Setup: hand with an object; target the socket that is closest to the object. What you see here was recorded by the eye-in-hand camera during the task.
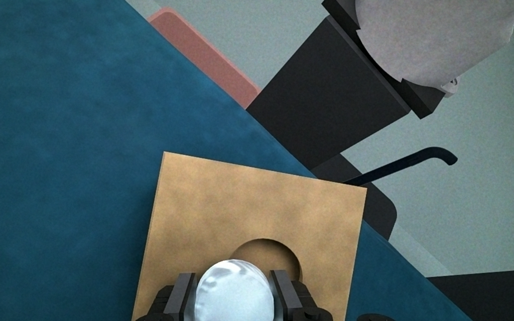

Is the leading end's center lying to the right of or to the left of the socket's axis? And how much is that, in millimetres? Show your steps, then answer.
Leading end at [233, 296], socket at [263, 277]
Gap along the axis ≈ 14.8 mm
Pushed straight in, it lands at [235, 285]
Its miss has a component of 27.1 px left
Scale that way ≈ 2.1 px/mm
Offset = 27.1 / 2.1 = 12.9 mm
Answer: left, 12.9 mm
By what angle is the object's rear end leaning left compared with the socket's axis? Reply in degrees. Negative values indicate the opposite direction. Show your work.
Leading end at [233, 296]
10 mm back along its center line: [233, 305]
If it were straight, that would be at [232, 305]
The difference has a component of 1.6 px right
At about 2.48 px/mm, that's 1.6 / 2.48 = 0.6 mm
Its rear end leans asin(0.6 / 10) = 3° that way, so its leading end points left
Answer: -3
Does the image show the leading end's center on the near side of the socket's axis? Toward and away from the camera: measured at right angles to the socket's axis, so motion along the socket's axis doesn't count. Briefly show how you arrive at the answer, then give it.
Leading end at [233, 296], socket at [263, 277]
Gap along the axis ≈ 14.8 mm
Pushed straight in, it lands at [235, 285]
Its miss has a component of 9.0 px to the far side
Scale that way ≈ 2.12 px/mm
Offset = 9.0 / 2.12 = 4.2 mm
Answer: no
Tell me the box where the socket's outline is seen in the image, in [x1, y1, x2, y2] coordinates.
[223, 238, 302, 317]
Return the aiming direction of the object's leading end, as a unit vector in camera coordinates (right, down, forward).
[-0.06, 0.04, 1.00]
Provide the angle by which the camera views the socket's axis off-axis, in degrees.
17°
